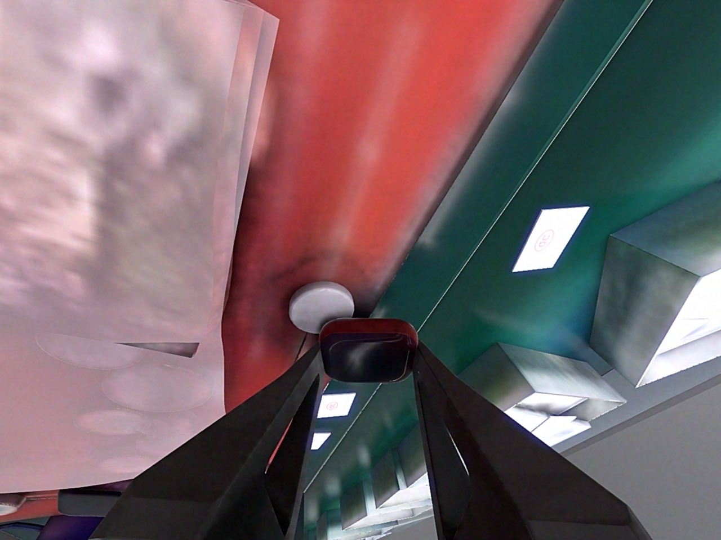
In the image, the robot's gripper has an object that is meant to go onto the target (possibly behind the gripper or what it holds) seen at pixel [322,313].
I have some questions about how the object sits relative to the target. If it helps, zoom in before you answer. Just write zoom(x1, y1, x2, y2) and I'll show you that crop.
zoom(210, 190, 470, 450)
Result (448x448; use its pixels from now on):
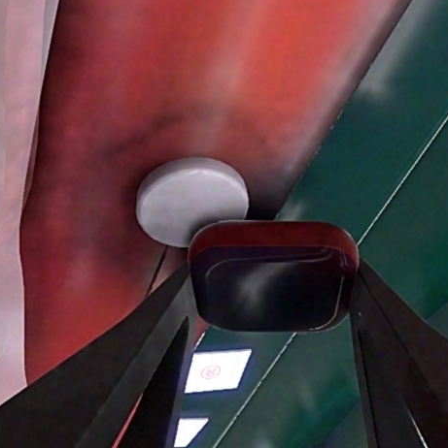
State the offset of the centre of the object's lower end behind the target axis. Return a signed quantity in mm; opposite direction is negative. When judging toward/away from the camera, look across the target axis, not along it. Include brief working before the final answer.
Leading end at (272,260), target at (193,212)
Gap along the axis ≈ 7.4 mm
Pushed straight on, it lands at (267,240)
Its miss has a component of 40.1 px away from the viewer
Scale that way ≈ 2.35 px/mm
Offset = 40.1 / 2.35 = 17.1 mm
=> +17.1
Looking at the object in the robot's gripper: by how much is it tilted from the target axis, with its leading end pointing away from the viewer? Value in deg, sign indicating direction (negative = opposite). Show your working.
If it were straight, the object would be seen about 55° from end-on
It's seen about 53° from end-on
Its tail end leans 55 - 53 = 2° toward the viewer, so its leading end points away from the viewer
=> +2
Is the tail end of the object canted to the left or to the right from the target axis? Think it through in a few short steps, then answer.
Leading end at (272,260)
10 mm back along its center line: (272,292)
If it were straight, that would be at (280,292)
The difference has a component of 7.4 px to the left
At about 3.78 px/mm, that's 7.4 / 3.78 = 2.0 mm
Its tail end leans asin(2.0 / 10) = 12° that way, so its leading end points to the right
=> Left
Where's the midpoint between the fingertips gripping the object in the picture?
(273,275)
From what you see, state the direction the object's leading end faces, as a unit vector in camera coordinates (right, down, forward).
[0.02, -0.58, 0.81]
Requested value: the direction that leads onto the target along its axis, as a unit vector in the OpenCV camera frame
[-0.18, -0.59, 0.79]
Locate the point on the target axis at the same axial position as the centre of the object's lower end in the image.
(195,234)
